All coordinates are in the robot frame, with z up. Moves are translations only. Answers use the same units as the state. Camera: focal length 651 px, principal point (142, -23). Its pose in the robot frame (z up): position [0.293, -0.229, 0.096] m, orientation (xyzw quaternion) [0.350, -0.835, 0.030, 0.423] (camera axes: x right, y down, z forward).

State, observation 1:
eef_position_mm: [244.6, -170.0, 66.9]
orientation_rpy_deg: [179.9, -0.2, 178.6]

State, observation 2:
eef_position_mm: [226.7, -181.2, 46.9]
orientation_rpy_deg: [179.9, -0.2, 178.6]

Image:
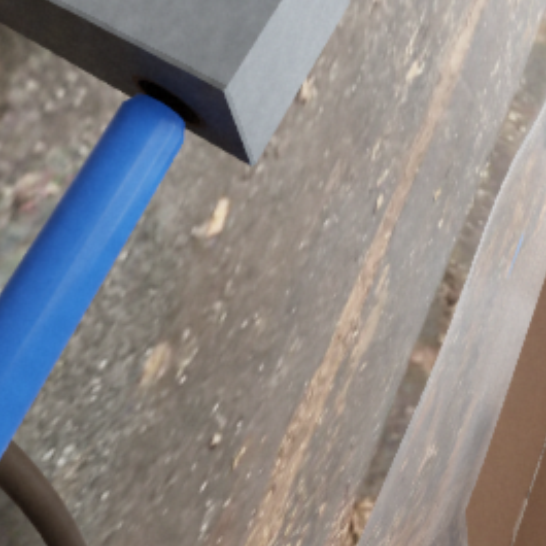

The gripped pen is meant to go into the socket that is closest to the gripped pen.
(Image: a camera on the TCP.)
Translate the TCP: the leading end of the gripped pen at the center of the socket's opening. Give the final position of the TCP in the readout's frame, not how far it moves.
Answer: [223.0, -183.6, 44.8]
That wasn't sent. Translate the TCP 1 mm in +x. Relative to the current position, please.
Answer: [1.0, 0.0, 0.0]
